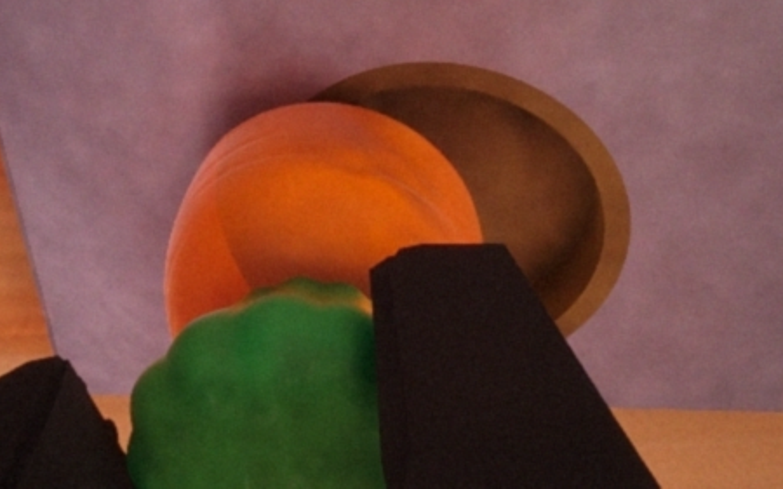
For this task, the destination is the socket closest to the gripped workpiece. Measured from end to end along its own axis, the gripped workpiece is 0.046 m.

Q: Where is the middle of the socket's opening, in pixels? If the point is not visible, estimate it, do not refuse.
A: (432,230)
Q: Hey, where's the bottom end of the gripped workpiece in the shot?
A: (327,240)
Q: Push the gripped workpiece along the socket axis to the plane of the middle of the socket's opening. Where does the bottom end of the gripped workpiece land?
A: (331,214)
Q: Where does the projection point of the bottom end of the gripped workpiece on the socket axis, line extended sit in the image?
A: (432,257)
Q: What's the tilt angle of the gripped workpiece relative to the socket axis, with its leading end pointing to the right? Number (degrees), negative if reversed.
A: -1.0
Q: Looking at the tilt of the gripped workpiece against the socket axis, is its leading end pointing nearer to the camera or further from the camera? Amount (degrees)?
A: 8.8 deg further
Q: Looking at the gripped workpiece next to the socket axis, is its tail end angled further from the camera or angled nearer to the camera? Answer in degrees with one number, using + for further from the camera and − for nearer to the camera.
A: -8.8
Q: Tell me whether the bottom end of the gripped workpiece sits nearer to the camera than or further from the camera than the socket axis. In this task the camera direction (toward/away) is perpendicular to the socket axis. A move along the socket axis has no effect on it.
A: Nearer
